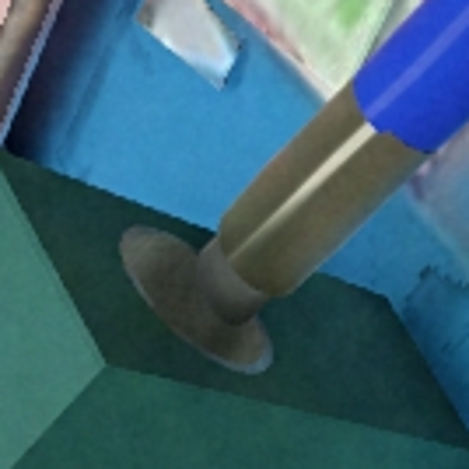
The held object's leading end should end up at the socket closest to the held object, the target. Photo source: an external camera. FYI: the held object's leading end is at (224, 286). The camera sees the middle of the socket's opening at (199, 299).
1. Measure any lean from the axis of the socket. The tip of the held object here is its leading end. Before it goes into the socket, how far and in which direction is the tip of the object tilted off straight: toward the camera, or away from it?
18° away from the camera
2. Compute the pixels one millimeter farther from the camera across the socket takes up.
4.6
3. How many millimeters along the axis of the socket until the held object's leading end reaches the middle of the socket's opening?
1.8 mm
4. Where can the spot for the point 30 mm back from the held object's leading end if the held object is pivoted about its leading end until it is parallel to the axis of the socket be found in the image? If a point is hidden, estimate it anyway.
(443, 53)
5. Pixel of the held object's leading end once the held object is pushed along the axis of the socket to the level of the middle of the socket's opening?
(212, 299)
